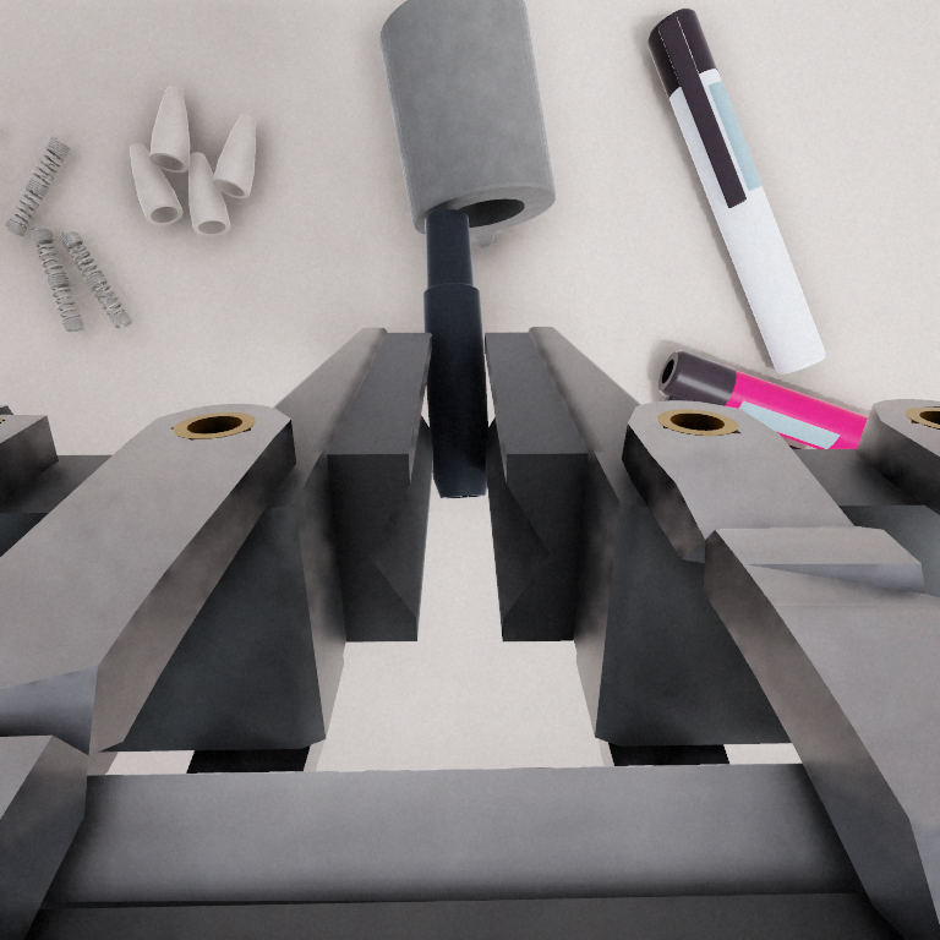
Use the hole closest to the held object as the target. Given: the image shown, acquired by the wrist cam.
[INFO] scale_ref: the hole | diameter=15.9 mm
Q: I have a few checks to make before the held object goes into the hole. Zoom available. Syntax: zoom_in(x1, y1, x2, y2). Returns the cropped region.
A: zoom_in(230, 130, 540, 440)
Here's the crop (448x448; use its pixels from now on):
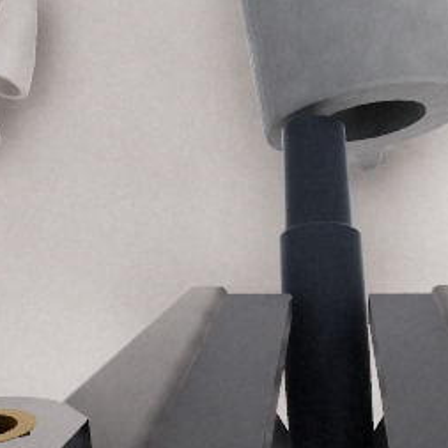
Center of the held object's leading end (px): [313, 130]
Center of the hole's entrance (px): [368, 122]
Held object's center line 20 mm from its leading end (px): [322, 285]
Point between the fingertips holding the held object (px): [330, 386]
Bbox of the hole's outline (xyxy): [309, 100, 426, 142]
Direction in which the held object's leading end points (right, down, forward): [-0.06, -0.99, 0.09]
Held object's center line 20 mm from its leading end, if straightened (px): [341, 290]
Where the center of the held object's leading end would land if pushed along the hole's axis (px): [310, 112]
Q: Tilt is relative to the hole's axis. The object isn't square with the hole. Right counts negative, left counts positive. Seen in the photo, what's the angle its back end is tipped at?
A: 6°
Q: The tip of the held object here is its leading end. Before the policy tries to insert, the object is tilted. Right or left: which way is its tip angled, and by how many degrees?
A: Right, 6 degrees
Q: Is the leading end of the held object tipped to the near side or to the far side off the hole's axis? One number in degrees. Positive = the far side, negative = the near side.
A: 11
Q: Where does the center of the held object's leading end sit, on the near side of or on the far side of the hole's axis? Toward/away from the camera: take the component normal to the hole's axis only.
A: Near side
